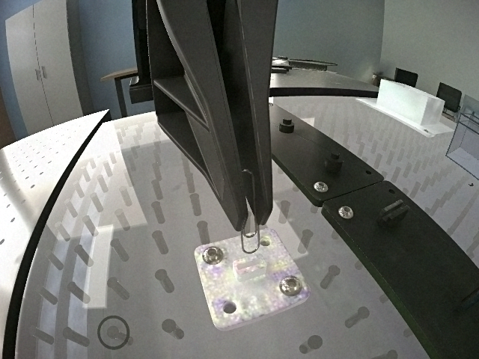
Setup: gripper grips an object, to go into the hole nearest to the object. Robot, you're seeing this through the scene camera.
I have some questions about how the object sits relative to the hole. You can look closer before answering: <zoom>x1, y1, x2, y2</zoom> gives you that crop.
<zoom>200, 180, 300, 280</zoom>
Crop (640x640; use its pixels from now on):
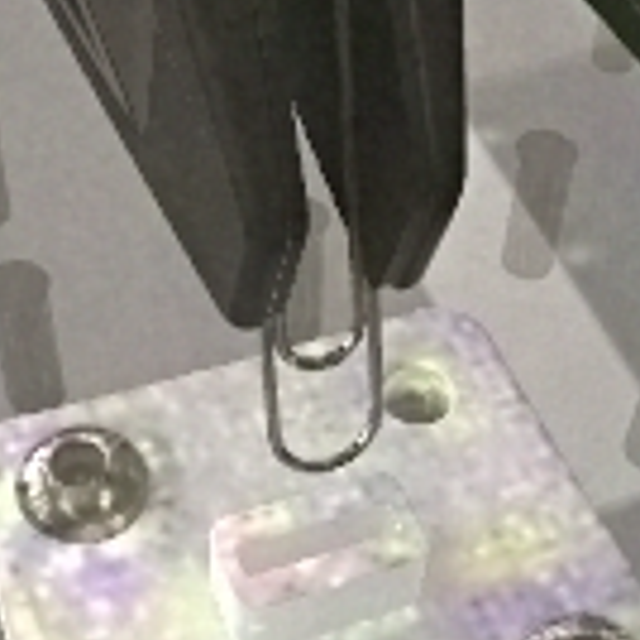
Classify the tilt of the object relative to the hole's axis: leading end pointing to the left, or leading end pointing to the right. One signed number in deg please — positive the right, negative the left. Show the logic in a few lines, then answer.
Leading end at (329, 470)
30 mm back along its center line: (298, 16)
If it were straight, that would be at (349, 104)
The difference has a component of 57.3 px to the left
At about 20.04 px/mm, that's 57.3 / 20.04 = 2.9 mm
Its back end leans asin(2.9 / 30) = 6° that way, so its leading end points to the right
Final answer: 6
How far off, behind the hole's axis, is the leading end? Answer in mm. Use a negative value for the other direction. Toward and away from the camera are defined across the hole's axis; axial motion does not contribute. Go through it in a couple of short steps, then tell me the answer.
Leading end at (329, 470), hole at (319, 538)
Gap along the axis ≈ 0.7 mm
Pushed straight in, it lands at (329, 476)
Its miss has a component of 62.6 px away from the viewer
Scale that way ≈ 13.42 px/mm
Offset = 62.6 / 13.42 = 4.7 mm
Final answer: 4.7
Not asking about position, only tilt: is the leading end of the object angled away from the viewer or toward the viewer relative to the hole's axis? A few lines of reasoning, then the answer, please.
Leading end at (329, 470)
30 mm back along its center line: (298, 16)
If it were straight, that would be at (349, 104)
The difference has a component of 107.7 px away from the viewer
At about 12.57 px/mm, that's 107.7 / 12.57 = 8.6 mm
Its back end leans asin(8.6 / 30) = 17° that way, so its leading end points toward the viewer
Final answer: toward
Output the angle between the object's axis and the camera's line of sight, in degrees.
51
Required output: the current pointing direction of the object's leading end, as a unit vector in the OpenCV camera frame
[0.08, 0.94, 0.32]
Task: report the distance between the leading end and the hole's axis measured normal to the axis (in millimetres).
4.7
